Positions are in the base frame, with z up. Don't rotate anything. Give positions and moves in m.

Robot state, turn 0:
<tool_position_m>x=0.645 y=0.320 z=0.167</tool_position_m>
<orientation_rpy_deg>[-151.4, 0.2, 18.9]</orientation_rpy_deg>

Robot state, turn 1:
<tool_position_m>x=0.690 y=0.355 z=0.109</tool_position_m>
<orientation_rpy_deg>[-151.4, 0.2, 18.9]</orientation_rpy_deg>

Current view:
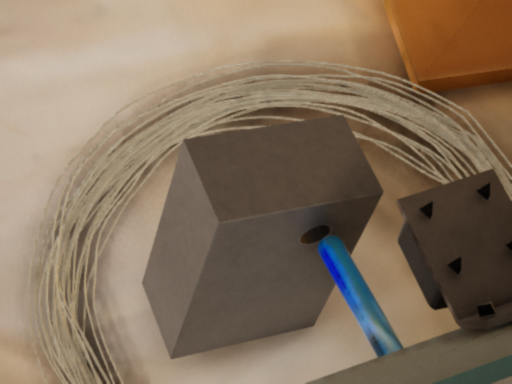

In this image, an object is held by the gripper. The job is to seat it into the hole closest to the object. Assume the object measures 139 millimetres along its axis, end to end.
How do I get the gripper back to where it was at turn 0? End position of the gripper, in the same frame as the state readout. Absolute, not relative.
x=0.645 y=0.320 z=0.167
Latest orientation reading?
[-151.4, 0.2, 18.9]
